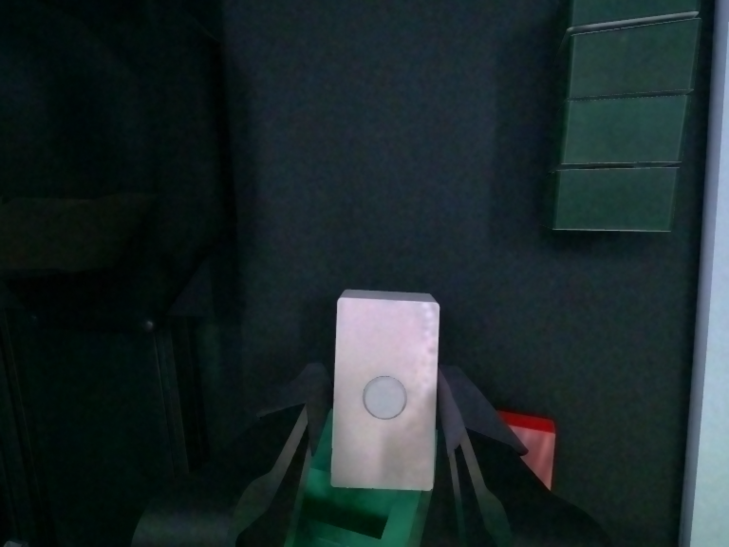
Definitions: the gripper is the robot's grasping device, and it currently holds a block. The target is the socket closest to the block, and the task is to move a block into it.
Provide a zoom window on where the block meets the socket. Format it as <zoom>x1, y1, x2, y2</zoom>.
<zoom>140, 167, 520, 547</zoom>
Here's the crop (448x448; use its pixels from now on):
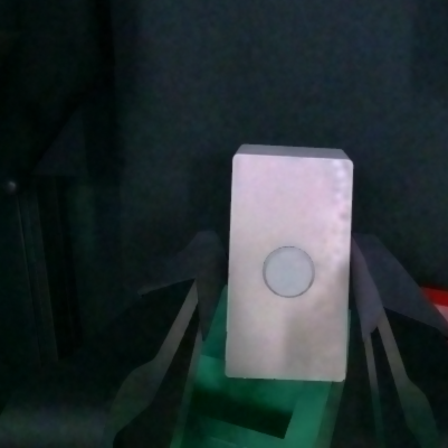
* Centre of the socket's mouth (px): (233, 391)
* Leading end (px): (283, 361)
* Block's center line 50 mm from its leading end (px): (290, 215)
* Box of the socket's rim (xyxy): [158, 352, 304, 439]
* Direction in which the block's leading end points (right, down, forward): [-0.05, 0.99, 0.10]
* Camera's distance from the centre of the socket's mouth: 18.2 cm
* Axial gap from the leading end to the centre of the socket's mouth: 11.4 mm
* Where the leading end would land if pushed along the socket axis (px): (282, 391)
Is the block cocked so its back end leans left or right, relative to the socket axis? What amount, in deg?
Right, 1 degree
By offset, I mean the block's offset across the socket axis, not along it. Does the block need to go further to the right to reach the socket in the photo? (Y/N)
N
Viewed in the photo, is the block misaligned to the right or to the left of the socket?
Right
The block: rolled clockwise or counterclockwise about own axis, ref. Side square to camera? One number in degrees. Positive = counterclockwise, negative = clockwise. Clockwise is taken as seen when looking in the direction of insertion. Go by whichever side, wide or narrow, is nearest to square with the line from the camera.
2
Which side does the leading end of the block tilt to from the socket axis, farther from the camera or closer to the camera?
Closer
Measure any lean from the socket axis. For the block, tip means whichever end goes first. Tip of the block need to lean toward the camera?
No
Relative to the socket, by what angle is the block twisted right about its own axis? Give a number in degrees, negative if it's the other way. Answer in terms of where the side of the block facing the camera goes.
16
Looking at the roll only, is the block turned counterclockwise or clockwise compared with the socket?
Counterclockwise
